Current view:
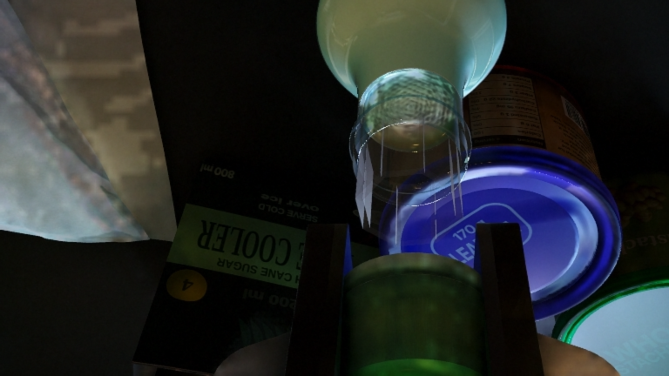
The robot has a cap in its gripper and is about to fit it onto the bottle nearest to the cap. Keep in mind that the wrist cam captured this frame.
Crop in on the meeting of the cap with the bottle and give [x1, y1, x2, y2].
[290, 56, 610, 376]
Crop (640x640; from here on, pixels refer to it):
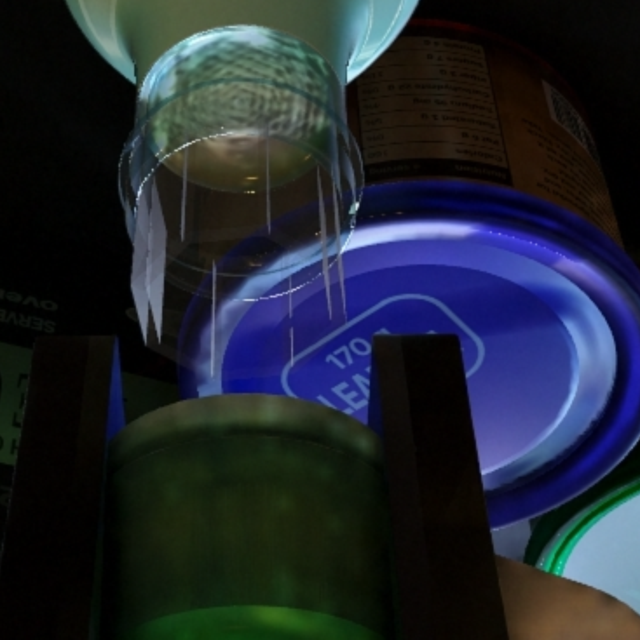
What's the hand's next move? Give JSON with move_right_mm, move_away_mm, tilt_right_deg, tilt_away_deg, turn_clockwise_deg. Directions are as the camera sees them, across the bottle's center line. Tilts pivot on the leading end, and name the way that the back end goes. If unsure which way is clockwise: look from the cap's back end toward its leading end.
{"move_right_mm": -0.5, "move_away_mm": -1.8, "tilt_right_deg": -1, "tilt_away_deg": -10, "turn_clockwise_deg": 0}
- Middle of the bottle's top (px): (239,306)
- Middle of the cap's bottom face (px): (244,475)
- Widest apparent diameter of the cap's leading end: 301 px
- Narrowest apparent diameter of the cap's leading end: 159 px
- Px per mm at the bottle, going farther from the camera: 7.8
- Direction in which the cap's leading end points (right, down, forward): [0.04, -0.77, 0.63]
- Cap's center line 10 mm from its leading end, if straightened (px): (244,568)
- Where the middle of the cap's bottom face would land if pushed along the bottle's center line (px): (244,320)
